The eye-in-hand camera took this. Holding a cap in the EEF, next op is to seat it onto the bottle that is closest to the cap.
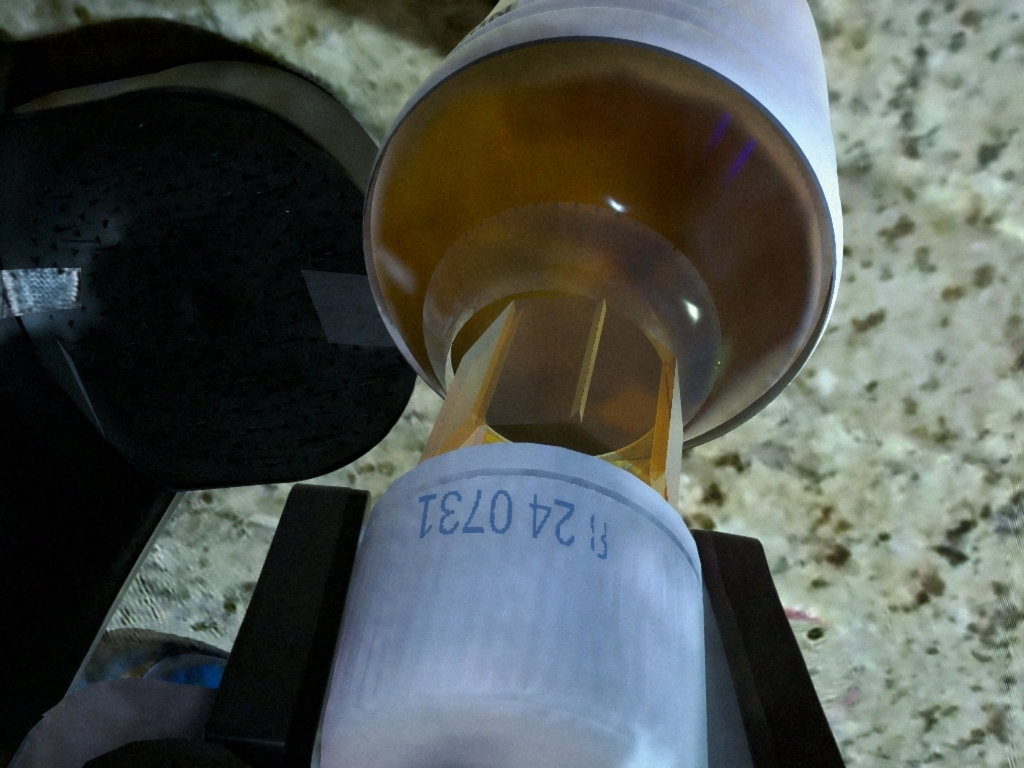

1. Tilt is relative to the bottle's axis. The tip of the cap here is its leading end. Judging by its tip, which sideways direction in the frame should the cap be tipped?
Right
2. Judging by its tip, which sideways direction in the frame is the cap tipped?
Left
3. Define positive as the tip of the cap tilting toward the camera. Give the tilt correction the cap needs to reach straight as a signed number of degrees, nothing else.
-6.2
